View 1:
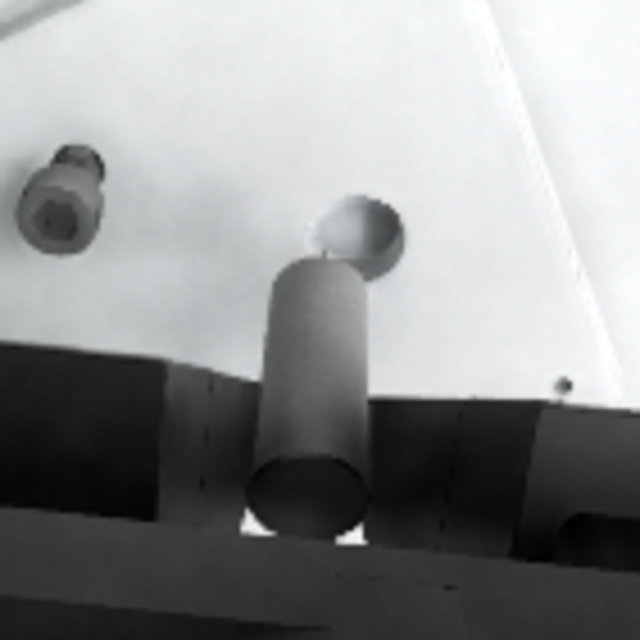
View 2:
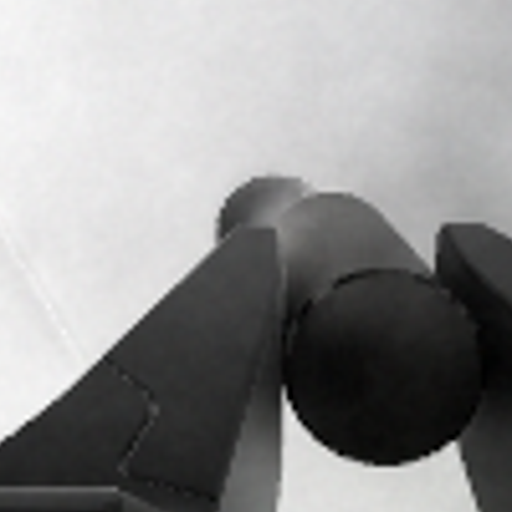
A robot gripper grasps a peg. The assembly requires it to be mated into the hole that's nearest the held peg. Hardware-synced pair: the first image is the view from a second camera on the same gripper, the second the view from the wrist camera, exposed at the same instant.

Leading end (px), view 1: [319, 296]
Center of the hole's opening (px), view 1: [356, 241]
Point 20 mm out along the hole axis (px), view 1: [357, 302]
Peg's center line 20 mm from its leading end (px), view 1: [315, 368]
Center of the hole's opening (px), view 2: [277, 236]
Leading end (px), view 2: [331, 256]
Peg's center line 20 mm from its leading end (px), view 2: [347, 290]
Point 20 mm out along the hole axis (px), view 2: [280, 262]
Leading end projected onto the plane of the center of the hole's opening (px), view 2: [322, 231]
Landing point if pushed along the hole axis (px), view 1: [320, 240]
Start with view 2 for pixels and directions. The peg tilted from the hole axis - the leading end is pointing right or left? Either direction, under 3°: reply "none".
none
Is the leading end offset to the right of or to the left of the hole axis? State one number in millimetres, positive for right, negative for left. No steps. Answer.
6.2
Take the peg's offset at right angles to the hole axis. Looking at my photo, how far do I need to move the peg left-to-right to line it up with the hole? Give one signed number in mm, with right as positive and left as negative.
-6.2 mm
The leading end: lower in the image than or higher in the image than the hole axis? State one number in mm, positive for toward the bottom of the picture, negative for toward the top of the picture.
-0.7
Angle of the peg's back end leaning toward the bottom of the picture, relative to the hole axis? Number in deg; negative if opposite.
0
